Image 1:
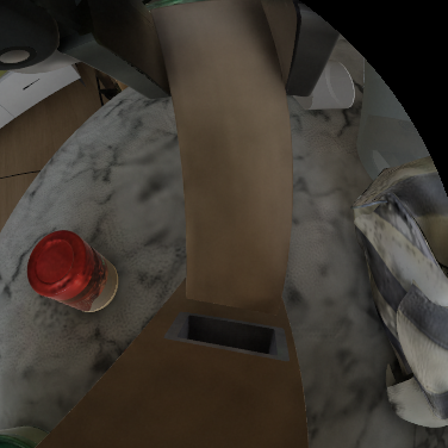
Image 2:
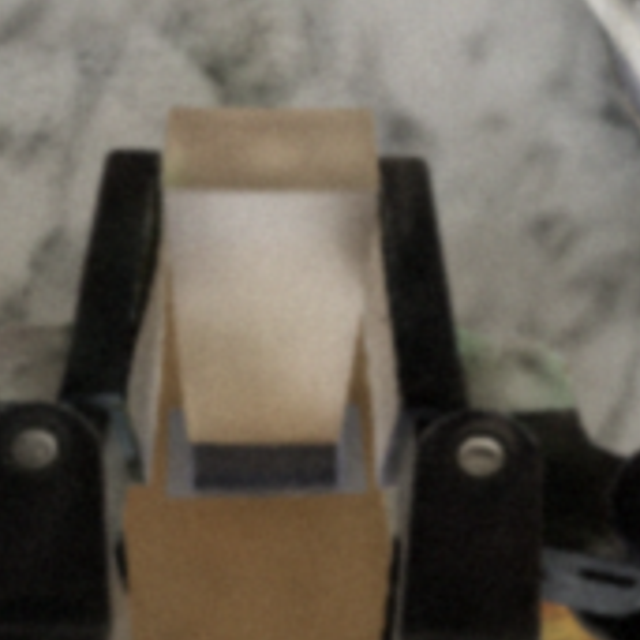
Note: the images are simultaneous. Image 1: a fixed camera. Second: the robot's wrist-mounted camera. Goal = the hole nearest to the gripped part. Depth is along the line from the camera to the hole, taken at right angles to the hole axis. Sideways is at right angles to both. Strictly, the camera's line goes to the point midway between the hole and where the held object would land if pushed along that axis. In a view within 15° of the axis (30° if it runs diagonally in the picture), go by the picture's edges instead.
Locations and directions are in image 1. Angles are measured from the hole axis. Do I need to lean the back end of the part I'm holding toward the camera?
No.
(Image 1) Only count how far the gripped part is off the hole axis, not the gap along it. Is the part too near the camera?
No
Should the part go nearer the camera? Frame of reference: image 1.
Yes
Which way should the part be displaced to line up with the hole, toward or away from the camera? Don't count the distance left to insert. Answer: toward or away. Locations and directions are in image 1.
toward
